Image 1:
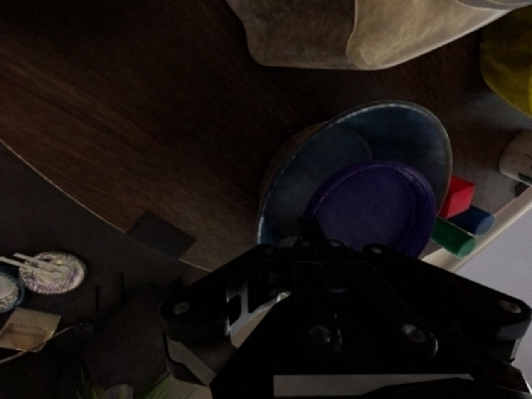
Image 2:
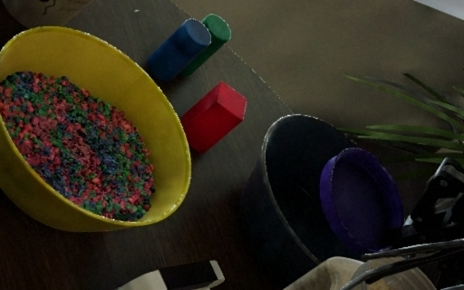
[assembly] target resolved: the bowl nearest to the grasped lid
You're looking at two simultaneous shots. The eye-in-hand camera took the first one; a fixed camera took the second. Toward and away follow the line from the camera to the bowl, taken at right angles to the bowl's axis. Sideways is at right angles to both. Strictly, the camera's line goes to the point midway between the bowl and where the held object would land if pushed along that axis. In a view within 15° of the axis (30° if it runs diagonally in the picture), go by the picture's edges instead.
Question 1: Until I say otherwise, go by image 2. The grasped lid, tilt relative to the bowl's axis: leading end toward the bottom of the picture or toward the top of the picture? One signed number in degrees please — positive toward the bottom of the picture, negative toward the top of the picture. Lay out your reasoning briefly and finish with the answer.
Leading end at (354, 205)
10 mm back along its center line: (363, 202)
If it were straight, that would be at (362, 199)
The difference has a component of 2.3 px toward the bottom of the picture
At about 1.18 px/mm, that's 2.3 / 1.18 = 1.9 mm
Its back end leans asin(1.9 / 10) = 11° that way, so its leading end points toward the top of the picture
=> -11
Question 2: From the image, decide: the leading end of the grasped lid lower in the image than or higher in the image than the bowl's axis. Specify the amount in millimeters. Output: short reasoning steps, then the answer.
Leading end at (354, 205), bowl at (338, 199)
Gap along the axis ≈ 12.0 mm
Pushed straight in, it lands at (345, 212)
Its miss has a component of 14.5 px toward the bottom of the picture
Scale that way ≈ 1.16 px/mm
Offset = 14.5 / 1.16 = 12.5 mm
=> lower, 12.5 mm
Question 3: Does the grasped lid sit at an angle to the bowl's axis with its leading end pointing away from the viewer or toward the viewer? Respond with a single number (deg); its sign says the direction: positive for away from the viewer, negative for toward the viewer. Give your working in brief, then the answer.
If it were straight, the grasped lid would be seen about 57° from end-on
It's seen about 53° from end-on
Its back end leans 57 - 53 = 4° toward the viewer, so its leading end points away from the viewer
=> 4
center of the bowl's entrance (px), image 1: (359, 219)
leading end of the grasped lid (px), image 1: (360, 222)
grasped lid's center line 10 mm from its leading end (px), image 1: (367, 229)
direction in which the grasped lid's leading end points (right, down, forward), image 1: [-0.19, -0.34, 0.92]
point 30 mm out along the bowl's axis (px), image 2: (361, 182)
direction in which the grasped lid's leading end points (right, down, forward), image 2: [-0.68, 0.33, 0.65]
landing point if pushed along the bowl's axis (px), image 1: (349, 214)
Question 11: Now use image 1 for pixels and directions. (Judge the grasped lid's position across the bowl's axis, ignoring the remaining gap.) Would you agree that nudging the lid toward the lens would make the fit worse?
Yes
